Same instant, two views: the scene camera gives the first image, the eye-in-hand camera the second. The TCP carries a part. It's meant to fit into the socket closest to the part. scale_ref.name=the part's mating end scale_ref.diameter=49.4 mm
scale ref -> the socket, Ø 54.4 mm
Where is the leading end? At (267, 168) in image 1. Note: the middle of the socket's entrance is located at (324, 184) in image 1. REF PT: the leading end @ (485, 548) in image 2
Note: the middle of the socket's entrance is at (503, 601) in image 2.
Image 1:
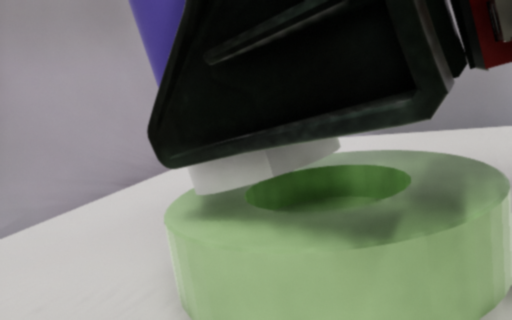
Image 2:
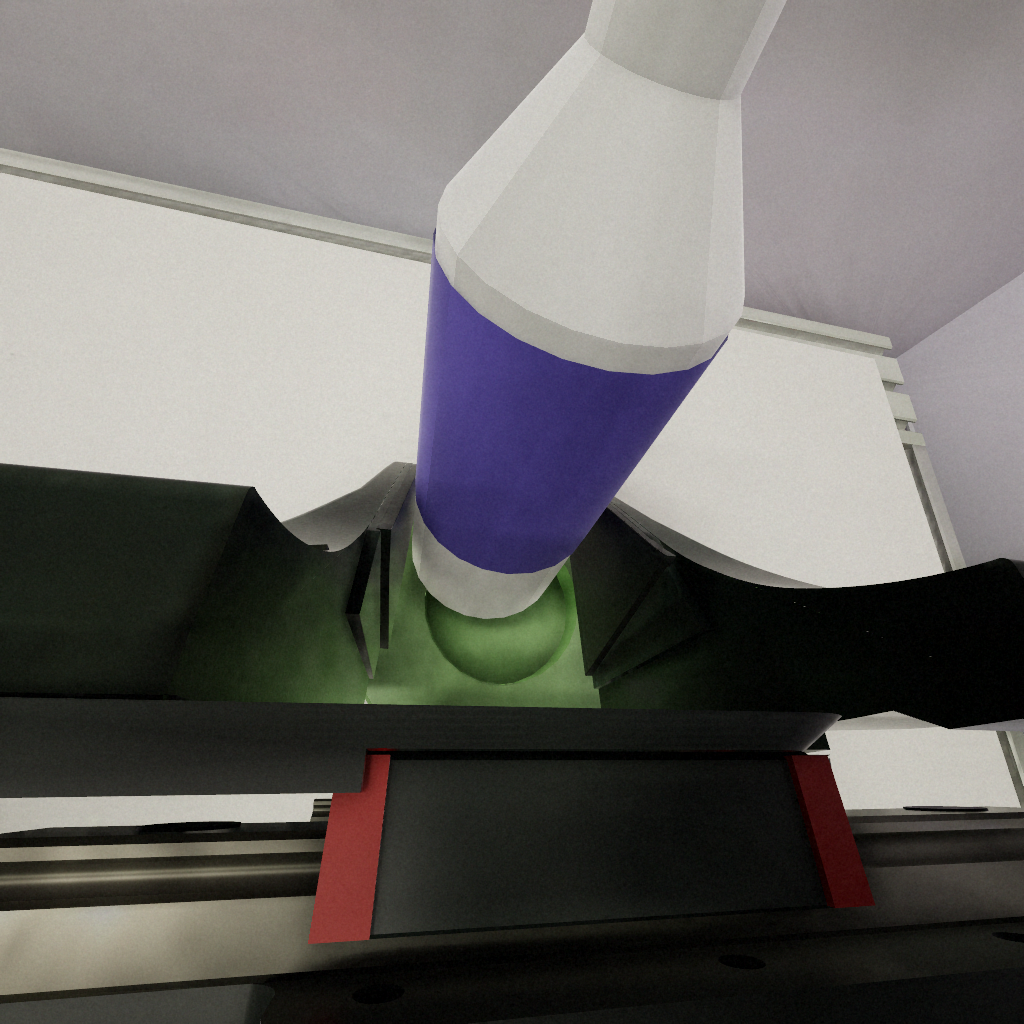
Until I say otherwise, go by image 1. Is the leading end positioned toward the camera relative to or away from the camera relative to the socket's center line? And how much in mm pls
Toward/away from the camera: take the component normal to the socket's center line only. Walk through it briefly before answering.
Image 1: leading end at (267, 168), socket at (324, 184)
Image 2: leading end at (485, 548), socket at (503, 601)
Let g be the gap along the axis, d the offset away from image 1's camera, and s the offset to the right in image 1
s ≈ -18.2 mm
In image 1 it looks 7.3 mm out along the axis: 0.97 g + 0.26 d + 0.02 s = 7.3
In image 2 it looks 7.3 mm out along the axis: 0.25 g + 0.9 d - 0.36 s = 7.3
Solving: g = 8.3 mm, d = -1.5 mm
So: 1.5 mm toward
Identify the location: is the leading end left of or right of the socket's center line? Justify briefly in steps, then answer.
Leading end at (267, 168), socket at (324, 184)
Gap along the axis ≈ 8.2 mm
Pushed straight in, it lands at (270, 192)
Its miss has a component of 54.7 px left
Scale that way ≈ 3.0 px/mm
Offset = 54.7 / 3.0 = 18.2 mm
So: left
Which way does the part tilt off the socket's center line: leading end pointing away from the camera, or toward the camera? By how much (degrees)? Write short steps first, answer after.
If it were straight, the part would be seen about 78° from end-on
It's seen about 84° from end-on
Its back end leans 84 - 78 = 6° away from the camera, so its leading end points toward the camera
So: 6 deg toward
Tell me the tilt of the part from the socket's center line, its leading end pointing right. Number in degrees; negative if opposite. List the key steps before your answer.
Leading end at (267, 168)
10 mm back along its center line: (258, 140)
If it were straight, that would be at (263, 139)
The difference has a component of 5.4 px left
At about 3.04 px/mm, that's 5.4 / 3.04 = 1.8 mm
Its back end leans asin(1.8 / 10) = 10° that way, so its leading end points right
So: 10
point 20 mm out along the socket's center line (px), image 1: (317, 125)
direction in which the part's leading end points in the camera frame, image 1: [0.31, 0.95, 0.08]
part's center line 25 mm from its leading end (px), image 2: (499, 510)
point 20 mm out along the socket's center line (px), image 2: (515, 590)
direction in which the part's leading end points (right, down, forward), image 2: [-0.22, 0.53, 0.82]
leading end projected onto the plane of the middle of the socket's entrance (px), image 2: (481, 555)
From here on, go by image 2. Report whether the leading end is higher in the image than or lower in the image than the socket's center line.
higher
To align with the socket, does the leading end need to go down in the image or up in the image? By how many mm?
16.4 mm down
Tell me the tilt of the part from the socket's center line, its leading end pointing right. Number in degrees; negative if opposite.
-1
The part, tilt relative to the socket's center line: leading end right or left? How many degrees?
1 deg left
